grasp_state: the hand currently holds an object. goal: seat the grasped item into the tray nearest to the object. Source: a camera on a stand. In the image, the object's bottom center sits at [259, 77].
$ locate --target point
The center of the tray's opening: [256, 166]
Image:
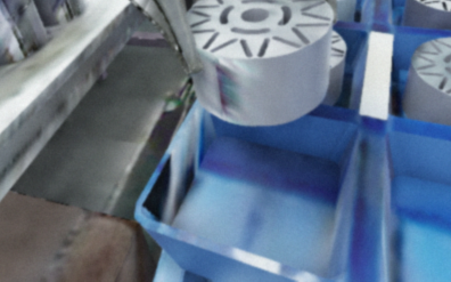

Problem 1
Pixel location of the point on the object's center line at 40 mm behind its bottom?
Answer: [255, 16]
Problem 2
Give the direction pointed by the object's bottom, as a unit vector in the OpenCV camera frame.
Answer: [0.14, 0.81, 0.56]
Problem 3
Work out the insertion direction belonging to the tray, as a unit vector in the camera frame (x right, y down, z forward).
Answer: [0.13, 0.81, 0.57]
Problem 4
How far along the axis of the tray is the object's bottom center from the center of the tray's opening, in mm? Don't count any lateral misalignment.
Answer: 49 mm
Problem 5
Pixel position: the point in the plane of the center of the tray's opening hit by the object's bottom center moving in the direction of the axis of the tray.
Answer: [261, 137]
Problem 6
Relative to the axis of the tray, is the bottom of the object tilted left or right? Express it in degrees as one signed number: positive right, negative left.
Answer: +1
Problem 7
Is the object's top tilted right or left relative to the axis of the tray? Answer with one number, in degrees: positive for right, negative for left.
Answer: -1
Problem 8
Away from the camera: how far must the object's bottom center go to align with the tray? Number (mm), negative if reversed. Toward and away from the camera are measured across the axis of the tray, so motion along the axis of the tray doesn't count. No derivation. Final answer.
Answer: -22
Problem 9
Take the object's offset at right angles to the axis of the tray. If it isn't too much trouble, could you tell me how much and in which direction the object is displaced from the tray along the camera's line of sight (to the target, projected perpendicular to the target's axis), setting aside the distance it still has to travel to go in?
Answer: 22 mm away from the camera
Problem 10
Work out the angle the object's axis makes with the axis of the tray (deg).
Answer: 1°
